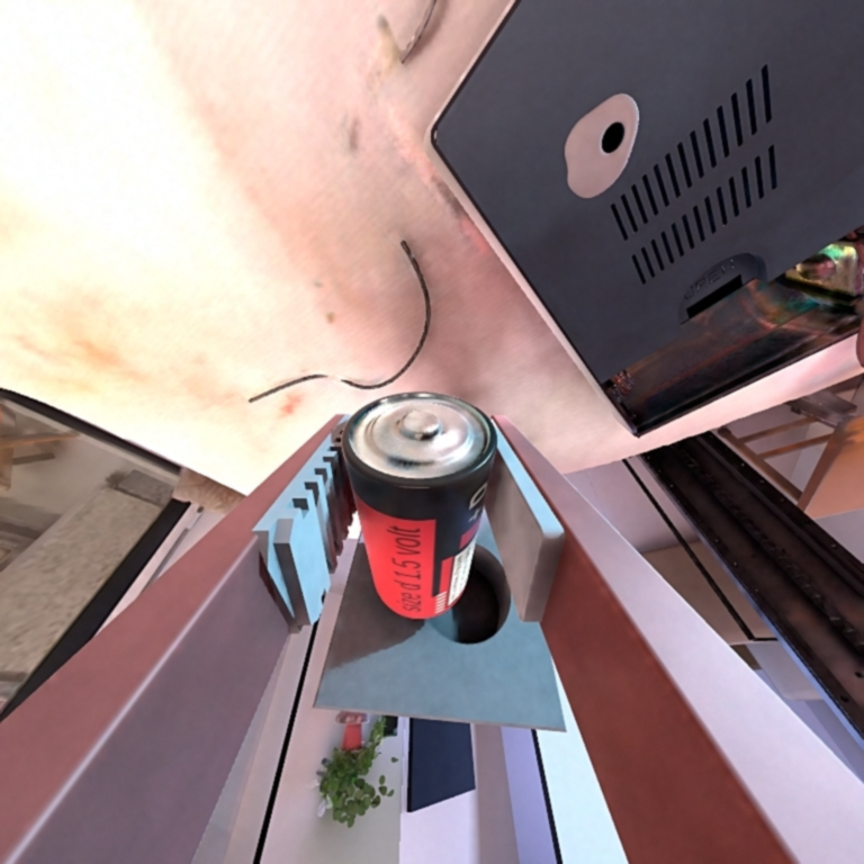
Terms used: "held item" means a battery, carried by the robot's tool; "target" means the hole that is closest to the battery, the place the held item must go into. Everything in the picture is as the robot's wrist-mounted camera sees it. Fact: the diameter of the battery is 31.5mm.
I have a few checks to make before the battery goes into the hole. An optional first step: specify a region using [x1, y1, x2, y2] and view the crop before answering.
[240, 380, 630, 770]
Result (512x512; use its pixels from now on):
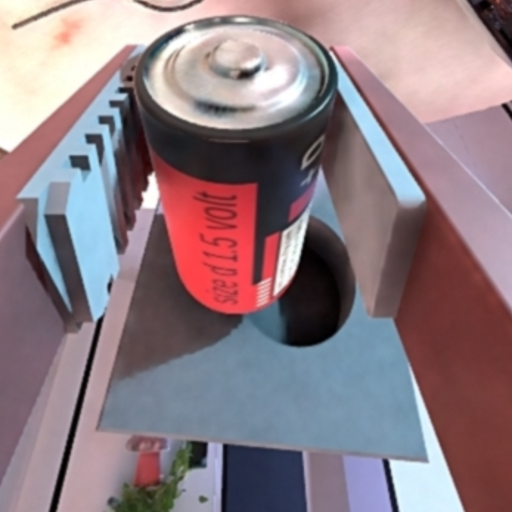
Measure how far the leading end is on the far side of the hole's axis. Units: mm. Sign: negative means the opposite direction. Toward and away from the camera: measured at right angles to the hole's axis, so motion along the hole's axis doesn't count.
+1.5
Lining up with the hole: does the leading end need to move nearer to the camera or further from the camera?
nearer
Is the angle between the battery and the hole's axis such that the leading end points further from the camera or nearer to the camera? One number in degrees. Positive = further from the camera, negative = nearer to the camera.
-6
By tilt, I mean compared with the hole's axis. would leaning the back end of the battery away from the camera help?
no
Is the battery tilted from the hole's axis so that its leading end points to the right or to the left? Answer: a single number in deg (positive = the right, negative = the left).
0
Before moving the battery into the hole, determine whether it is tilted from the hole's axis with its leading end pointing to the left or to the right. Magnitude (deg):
0 deg
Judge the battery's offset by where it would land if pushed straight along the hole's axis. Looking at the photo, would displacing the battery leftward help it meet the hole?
No
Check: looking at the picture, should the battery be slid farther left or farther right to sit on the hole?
Farther right
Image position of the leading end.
(237, 243)
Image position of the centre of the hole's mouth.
(294, 270)
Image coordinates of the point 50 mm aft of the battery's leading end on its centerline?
(237, 97)
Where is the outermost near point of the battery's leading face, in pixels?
(226, 314)
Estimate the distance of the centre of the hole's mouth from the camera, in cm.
10.8 cm
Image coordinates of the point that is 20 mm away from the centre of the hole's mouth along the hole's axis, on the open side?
(302, 241)
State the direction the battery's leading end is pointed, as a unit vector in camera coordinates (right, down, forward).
[-0.02, 0.80, 0.60]
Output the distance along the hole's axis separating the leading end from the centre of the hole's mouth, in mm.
9.5 mm
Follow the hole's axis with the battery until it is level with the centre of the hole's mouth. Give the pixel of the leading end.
(238, 256)
